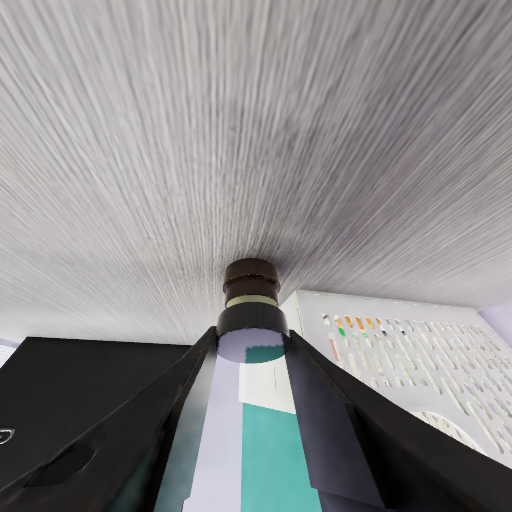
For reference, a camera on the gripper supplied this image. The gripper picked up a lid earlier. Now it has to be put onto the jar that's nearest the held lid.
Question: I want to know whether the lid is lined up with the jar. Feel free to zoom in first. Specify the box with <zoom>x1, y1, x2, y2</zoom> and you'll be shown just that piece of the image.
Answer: <zoom>200, 260, 320, 380</zoom>
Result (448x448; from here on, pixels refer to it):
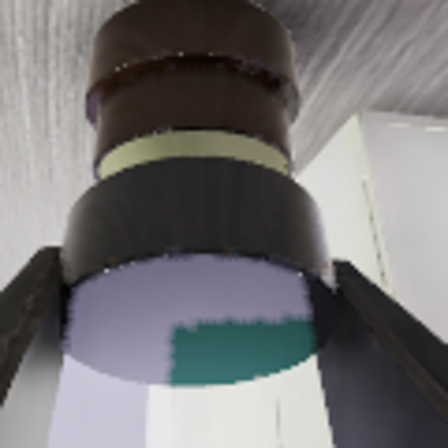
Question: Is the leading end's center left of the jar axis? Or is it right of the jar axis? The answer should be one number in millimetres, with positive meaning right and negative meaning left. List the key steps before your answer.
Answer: Leading end at (195, 235), jar at (193, 174)
Gap along the axis ≈ 13.3 mm
Pushed straight on, it lands at (194, 163)
Its miss has a component of 1.0 px right
Scale that way ≈ 5.15 px/mm
Offset = 1.0 / 5.15 = 0.2 mm
=> 0.2
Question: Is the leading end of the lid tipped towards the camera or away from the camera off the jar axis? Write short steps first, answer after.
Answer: If it were straight, the lid would be seen about 72° from end-on
It's seen about 59° from end-on
Its back end leans 72 - 59 = 13° towards the camera, so its leading end points away from the camera
=> Away
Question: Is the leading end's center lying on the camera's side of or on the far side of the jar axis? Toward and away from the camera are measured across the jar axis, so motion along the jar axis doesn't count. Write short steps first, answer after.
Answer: Leading end at (195, 235), jar at (193, 174)
Gap along the axis ≈ 13.3 mm
Pushed straight on, it lands at (194, 163)
Its miss has a component of 11.6 px towards the camera
Scale that way ≈ 2.14 px/mm
Offset = 11.6 / 2.14 = 5.4 mm
=> Camera's side
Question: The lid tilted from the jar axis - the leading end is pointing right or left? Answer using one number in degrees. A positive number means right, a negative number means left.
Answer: 0
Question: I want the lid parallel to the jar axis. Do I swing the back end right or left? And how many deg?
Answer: 0°
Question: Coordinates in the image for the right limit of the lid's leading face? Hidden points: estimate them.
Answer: (322, 232)
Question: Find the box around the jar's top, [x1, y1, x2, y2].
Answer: [90, 127, 294, 211]
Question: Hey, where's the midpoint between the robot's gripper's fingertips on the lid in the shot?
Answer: (196, 247)
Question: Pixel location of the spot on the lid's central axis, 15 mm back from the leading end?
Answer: (196, 325)
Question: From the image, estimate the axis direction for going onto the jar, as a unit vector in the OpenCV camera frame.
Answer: [-0.03, -0.76, 0.65]
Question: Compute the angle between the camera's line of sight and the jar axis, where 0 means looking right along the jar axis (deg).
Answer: 67°
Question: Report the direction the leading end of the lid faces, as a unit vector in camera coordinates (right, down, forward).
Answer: [-0.03, -0.59, 0.80]
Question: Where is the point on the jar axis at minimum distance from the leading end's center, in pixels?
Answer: (194, 245)
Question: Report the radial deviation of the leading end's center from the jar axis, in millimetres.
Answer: 5.4 mm
